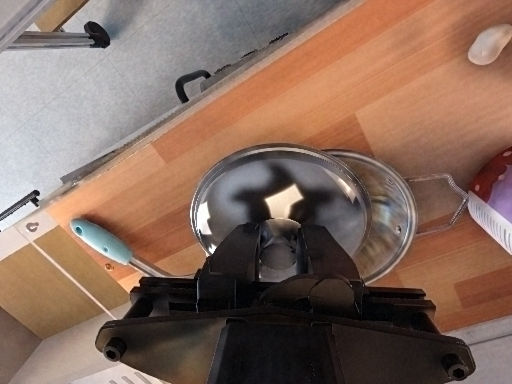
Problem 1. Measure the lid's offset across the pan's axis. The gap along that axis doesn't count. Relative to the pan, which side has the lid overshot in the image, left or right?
Left
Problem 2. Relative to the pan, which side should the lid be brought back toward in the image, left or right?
Right
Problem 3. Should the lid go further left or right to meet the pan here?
right
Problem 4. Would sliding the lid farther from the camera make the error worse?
No
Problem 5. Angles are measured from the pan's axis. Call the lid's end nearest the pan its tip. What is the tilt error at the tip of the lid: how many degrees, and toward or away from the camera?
7° toward the camera
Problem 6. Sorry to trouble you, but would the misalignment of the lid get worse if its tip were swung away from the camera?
No
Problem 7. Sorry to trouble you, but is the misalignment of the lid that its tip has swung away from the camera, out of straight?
No
